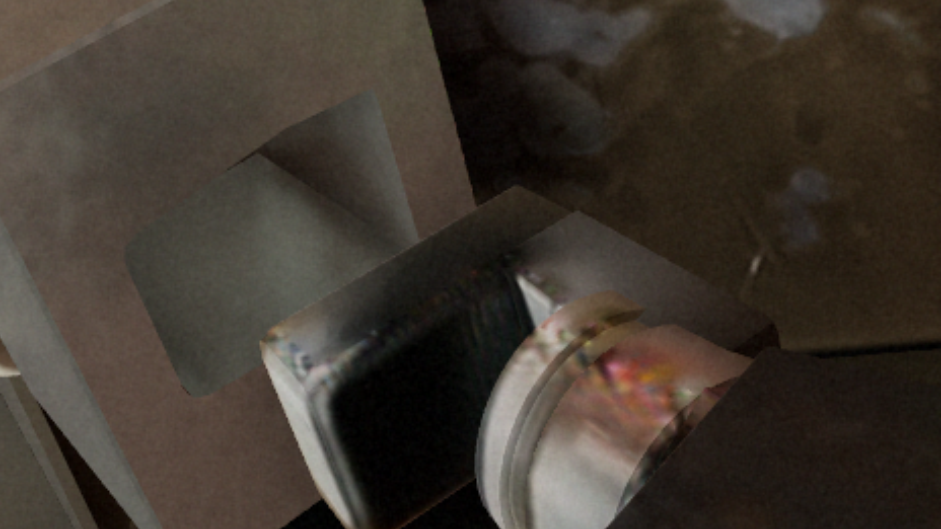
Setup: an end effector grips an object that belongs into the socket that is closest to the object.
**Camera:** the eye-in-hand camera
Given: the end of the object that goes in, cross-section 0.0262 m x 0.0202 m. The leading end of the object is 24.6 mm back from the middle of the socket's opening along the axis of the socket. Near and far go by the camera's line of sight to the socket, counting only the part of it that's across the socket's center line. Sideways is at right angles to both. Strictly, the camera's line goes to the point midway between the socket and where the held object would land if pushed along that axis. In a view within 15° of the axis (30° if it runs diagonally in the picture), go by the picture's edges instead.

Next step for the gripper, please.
Tilt the object's back end 6° away from the camera, pivoting on its leading end. Shift the object 3.3 mm away from the camera. Then guide it straight in.
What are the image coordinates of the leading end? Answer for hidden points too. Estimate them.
(410, 338)
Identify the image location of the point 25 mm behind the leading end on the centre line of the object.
(601, 482)
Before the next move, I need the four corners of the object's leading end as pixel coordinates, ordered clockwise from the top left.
(246, 329), (507, 180), (550, 347), (313, 497)
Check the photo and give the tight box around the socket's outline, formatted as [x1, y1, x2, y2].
[124, 87, 422, 395]
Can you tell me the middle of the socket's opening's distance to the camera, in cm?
13.0 cm
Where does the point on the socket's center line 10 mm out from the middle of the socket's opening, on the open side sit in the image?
(337, 289)
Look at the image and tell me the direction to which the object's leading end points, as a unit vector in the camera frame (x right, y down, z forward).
[-0.50, -0.30, 0.81]
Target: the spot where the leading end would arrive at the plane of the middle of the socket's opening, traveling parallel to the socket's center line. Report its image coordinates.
(263, 230)
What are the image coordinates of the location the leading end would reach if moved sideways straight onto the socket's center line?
(429, 358)
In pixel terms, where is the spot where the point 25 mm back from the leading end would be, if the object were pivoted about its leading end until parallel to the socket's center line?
(620, 494)
